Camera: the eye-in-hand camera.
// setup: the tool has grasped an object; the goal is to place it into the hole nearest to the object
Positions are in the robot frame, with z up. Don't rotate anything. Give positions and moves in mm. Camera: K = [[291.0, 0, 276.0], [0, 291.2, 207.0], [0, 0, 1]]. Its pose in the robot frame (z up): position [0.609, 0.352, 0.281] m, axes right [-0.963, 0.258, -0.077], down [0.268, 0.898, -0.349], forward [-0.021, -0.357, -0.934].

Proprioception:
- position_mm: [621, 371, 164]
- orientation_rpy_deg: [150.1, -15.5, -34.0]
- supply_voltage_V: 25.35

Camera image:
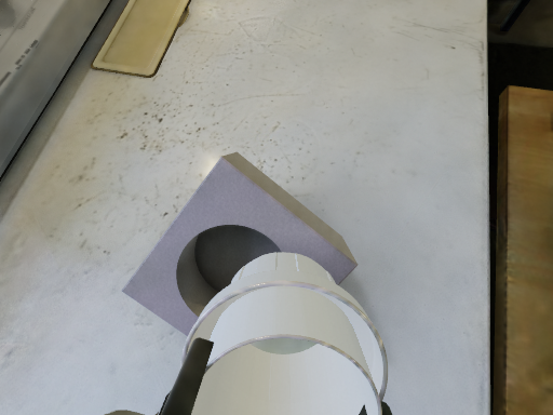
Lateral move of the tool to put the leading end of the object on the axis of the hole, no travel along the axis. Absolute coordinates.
[653, 366, 163]
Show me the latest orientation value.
[150.1, -15.5, -34.0]
